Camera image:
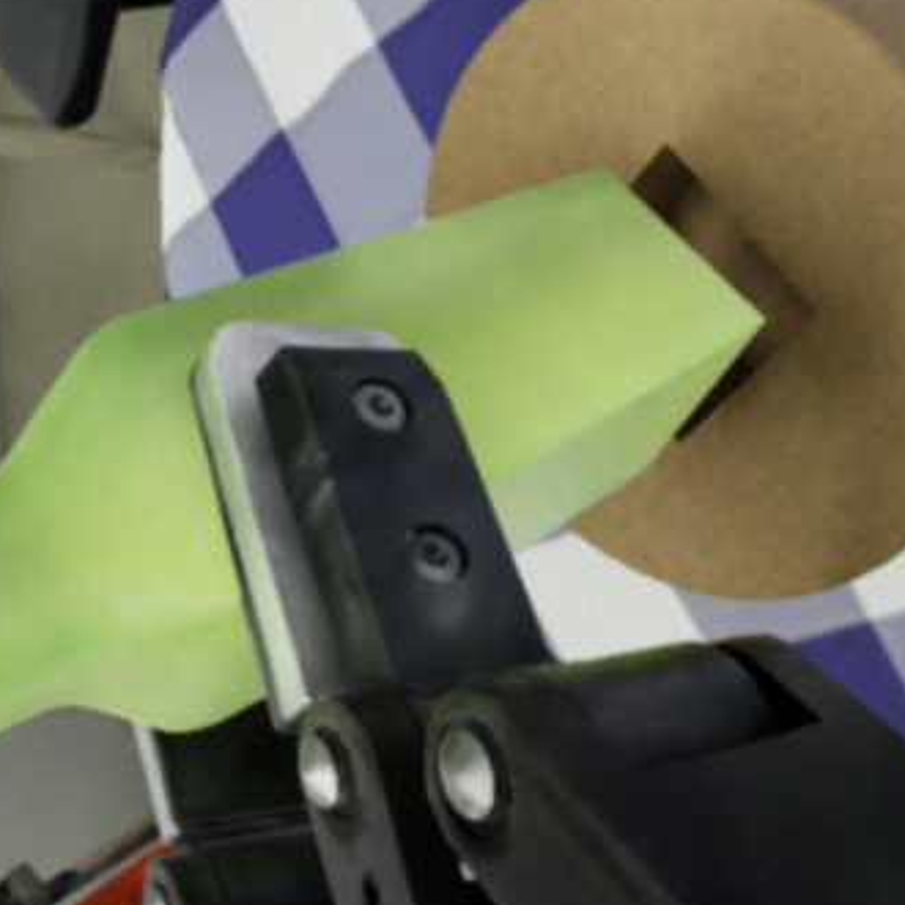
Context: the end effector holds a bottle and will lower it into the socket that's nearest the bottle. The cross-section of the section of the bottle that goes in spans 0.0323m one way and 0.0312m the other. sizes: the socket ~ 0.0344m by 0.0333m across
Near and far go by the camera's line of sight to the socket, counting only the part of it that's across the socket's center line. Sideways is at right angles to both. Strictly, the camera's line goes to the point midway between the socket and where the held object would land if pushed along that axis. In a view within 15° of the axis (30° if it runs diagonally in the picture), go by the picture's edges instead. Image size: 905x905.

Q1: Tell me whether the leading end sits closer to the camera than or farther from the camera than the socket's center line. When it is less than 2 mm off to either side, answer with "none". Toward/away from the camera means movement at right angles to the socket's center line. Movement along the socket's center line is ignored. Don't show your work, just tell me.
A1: Closer
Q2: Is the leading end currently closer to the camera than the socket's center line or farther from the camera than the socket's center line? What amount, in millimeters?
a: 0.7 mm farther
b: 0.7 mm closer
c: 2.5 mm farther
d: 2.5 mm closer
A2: d
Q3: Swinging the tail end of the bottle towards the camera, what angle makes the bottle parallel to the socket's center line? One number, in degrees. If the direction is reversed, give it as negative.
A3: 0
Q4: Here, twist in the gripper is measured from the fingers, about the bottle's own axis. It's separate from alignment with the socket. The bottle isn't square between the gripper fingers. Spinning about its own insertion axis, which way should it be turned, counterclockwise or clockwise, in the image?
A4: clockwise
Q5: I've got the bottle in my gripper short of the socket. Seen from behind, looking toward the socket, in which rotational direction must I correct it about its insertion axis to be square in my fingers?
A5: Clockwise
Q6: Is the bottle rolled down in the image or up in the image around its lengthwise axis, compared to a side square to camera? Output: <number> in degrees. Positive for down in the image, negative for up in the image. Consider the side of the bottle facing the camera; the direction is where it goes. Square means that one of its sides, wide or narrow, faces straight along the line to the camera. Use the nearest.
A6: -21
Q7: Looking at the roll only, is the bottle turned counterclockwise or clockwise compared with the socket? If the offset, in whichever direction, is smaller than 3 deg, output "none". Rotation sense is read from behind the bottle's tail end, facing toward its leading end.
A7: Counterclockwise
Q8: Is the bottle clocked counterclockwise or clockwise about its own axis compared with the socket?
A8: Counterclockwise
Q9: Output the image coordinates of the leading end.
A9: (635, 316)
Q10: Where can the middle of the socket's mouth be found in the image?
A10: (673, 298)
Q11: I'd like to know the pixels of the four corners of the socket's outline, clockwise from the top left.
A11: (665, 141), (817, 311), (679, 442), (547, 283)
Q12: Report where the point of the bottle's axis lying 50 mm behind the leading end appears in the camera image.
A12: (384, 443)
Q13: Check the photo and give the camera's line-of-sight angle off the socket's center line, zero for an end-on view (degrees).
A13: 37 deg
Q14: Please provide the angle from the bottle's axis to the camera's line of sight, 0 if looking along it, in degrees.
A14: 38 deg
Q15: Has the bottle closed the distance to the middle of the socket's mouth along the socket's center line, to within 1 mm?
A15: No
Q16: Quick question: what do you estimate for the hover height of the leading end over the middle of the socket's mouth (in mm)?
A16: 13.2 mm
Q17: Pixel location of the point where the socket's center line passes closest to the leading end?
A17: (624, 324)
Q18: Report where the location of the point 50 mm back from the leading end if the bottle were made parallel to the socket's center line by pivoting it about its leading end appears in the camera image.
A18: (382, 444)
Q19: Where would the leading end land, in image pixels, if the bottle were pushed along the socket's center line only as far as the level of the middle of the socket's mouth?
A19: (684, 290)
